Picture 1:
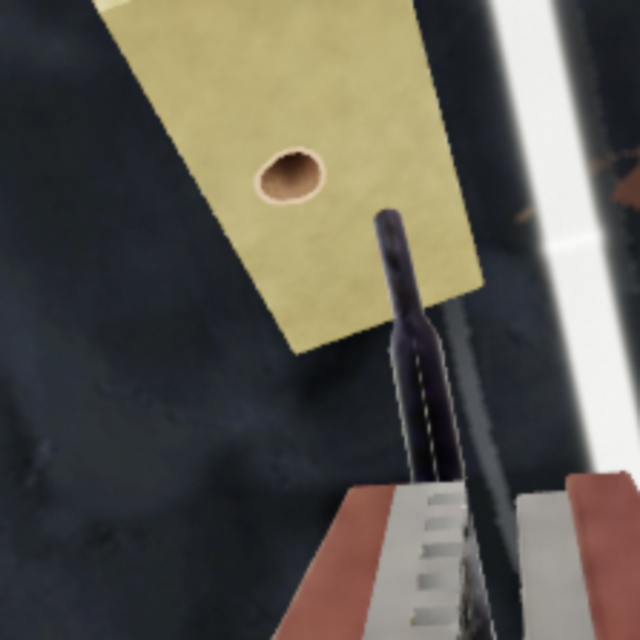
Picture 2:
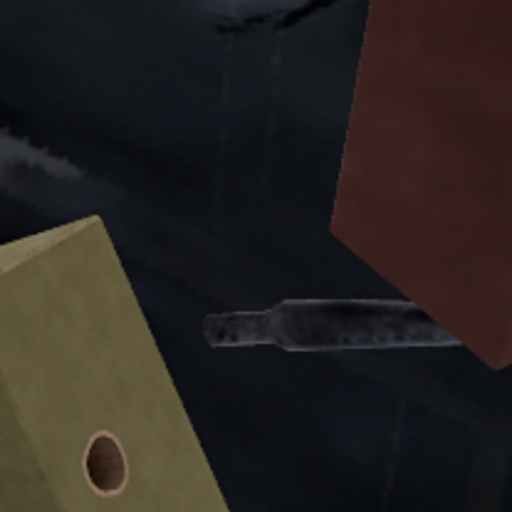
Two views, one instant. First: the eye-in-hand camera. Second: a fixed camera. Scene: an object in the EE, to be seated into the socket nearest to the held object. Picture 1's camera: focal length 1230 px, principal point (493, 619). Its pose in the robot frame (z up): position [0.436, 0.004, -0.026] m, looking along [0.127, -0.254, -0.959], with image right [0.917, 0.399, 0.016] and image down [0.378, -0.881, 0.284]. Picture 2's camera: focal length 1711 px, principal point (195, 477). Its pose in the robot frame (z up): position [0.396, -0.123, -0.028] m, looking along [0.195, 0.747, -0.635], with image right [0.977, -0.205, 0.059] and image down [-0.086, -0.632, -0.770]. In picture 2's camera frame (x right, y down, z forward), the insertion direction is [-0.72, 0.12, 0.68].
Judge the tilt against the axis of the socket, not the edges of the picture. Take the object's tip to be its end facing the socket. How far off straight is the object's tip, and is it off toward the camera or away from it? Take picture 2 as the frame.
4°, away from the camera
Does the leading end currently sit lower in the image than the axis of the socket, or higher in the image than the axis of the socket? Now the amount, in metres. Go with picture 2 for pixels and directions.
0.0103 m higher
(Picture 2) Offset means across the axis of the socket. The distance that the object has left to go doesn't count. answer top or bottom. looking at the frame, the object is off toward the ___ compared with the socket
top
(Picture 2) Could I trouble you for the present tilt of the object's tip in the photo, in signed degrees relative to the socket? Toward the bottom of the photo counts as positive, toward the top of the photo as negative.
-7°
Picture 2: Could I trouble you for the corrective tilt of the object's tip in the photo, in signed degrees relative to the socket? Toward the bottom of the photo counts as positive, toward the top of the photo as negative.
+7°
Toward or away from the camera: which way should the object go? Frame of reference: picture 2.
Toward the camera
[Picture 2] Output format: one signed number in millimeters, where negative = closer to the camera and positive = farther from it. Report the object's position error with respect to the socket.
3.4
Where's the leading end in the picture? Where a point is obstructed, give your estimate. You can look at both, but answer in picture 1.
(386, 216)
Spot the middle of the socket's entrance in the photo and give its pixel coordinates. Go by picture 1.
(291, 177)
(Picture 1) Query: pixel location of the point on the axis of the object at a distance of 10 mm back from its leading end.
(415, 343)
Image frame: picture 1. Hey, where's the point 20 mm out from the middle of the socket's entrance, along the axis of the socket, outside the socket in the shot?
(358, 380)
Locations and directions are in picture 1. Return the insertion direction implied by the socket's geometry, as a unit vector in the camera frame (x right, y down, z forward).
[-0.31, -0.90, 0.32]
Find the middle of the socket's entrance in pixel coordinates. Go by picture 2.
(106, 463)
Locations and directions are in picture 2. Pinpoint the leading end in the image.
(209, 330)
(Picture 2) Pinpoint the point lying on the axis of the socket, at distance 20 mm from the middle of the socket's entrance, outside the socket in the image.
(260, 435)
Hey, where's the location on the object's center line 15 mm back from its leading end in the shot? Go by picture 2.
(330, 323)
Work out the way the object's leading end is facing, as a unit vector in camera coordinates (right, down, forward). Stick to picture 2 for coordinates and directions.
[-0.69, -0.02, 0.72]
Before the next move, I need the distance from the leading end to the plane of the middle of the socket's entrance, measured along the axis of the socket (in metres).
0.0136
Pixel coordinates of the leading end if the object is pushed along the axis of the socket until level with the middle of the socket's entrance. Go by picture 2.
(108, 355)
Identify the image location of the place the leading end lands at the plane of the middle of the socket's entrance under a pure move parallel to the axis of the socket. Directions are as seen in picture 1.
(335, 73)
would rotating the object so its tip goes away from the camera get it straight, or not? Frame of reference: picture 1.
yes
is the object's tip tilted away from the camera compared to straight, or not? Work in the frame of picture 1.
no
